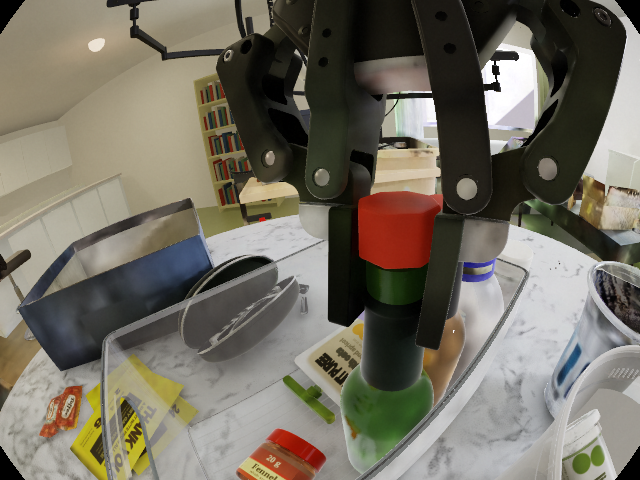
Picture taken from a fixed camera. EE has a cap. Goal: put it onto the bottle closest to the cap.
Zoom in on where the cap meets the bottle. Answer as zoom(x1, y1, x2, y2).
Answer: zoom(330, 180, 440, 290)
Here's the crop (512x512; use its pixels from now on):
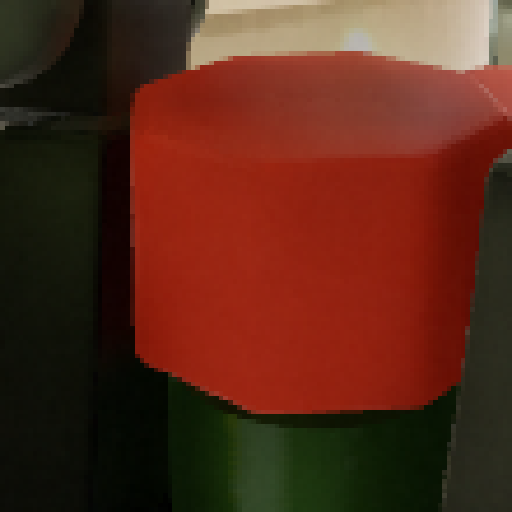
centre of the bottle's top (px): (317, 344)
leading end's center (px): (318, 318)
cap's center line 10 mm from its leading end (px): (319, 169)
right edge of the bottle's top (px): (468, 346)
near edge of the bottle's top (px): (314, 430)

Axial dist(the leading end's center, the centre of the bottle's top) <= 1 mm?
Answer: no
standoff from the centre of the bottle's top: 2.9 mm
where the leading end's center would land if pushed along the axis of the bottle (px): (317, 357)
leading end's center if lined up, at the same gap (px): (317, 305)

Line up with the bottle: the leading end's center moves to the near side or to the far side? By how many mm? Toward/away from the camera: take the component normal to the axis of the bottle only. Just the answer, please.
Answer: far side, 1.7 mm

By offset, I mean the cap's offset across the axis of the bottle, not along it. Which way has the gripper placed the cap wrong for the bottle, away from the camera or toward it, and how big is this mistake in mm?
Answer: Toward the camera, 1.7 mm.
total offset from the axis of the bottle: 1.7 mm
